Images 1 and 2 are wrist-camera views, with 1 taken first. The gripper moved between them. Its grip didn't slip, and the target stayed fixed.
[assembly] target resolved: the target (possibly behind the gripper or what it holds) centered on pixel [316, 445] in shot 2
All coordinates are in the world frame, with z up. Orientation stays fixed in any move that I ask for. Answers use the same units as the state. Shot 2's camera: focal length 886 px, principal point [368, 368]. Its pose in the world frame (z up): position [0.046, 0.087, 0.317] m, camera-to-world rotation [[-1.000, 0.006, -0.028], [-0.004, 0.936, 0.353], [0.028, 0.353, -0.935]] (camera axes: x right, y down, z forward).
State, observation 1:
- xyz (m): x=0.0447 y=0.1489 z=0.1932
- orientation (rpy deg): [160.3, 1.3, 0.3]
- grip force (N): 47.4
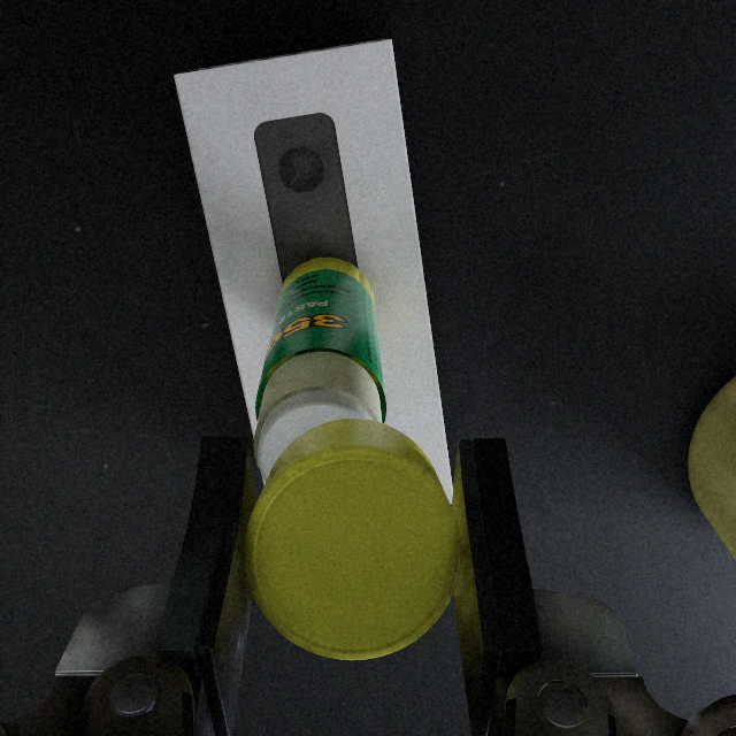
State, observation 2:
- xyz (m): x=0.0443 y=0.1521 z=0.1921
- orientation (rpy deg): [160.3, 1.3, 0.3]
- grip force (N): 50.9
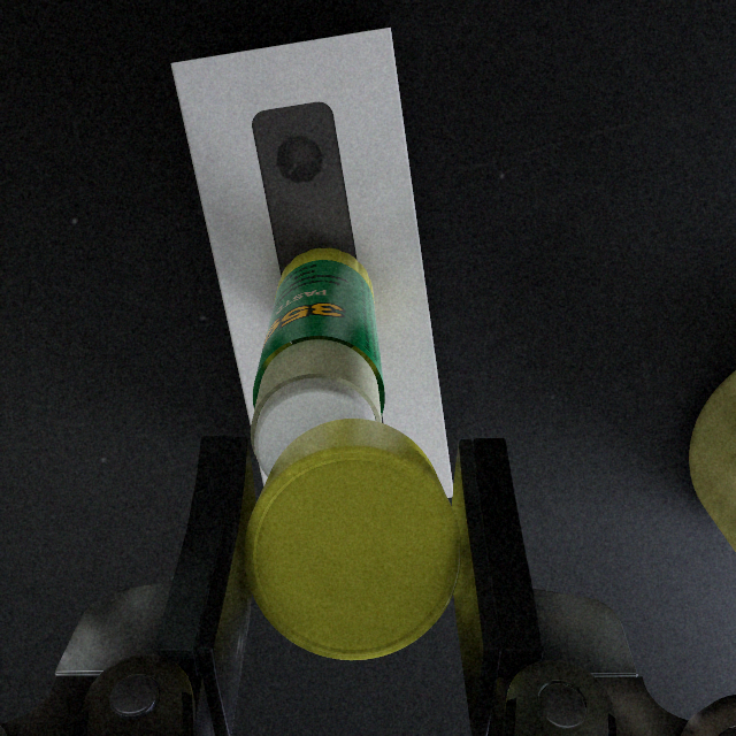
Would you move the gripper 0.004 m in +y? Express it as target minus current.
x=0.0000 y=0.0040 z=0.0000
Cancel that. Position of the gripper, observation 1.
x=0.0447 y=0.1489 z=0.1932
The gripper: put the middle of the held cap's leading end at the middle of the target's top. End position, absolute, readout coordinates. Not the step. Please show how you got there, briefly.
Now at x=0.0443 y=0.1521 z=0.1921
Move by x=0.0070 y=0.0021 z=-0.0283
x: 0.0443 + 0.0070 = 0.0513
y: 0.1521 + 0.0021 = 0.1542
z: 0.1921 - 0.0283 = 0.1638
Final answer: x=0.0513 y=0.1542 z=0.1638
